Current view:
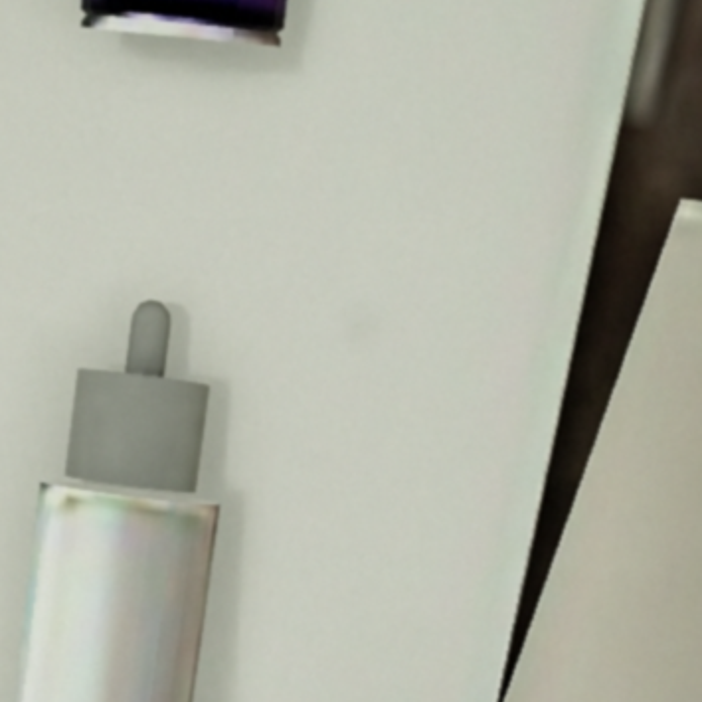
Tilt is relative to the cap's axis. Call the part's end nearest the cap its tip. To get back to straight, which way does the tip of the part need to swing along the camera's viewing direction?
Toward the camera
